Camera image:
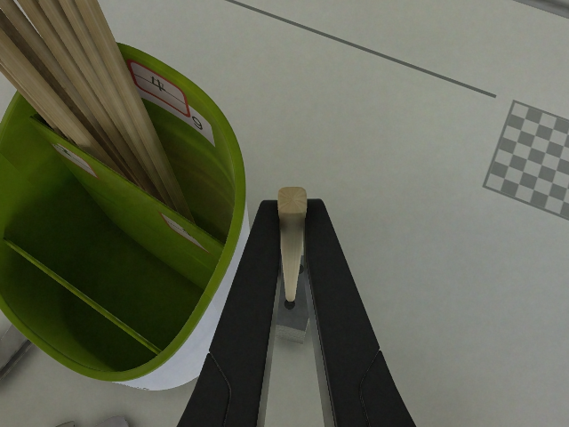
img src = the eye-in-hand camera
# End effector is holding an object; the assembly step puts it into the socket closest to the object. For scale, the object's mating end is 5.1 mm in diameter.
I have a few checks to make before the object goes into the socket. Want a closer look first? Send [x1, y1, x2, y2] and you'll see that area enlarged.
[240, 260, 340, 360]
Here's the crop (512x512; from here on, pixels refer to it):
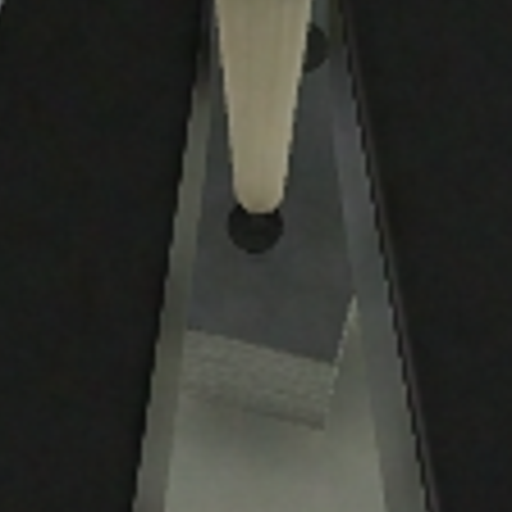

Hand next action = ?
Swing the object's rear end 7° up in the image, pivoting on its lower end. Move the object 3 mm down in the image. Then guide it straight in.

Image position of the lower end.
(259,189)

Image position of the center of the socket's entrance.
(254,225)

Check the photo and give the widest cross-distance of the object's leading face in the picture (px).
48

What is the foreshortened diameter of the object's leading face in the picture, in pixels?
48

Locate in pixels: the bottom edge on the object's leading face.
(259,213)

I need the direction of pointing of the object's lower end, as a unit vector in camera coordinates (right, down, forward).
[0.01, 0.24, 0.97]

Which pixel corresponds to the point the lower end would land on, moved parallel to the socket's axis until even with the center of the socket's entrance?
(258,199)
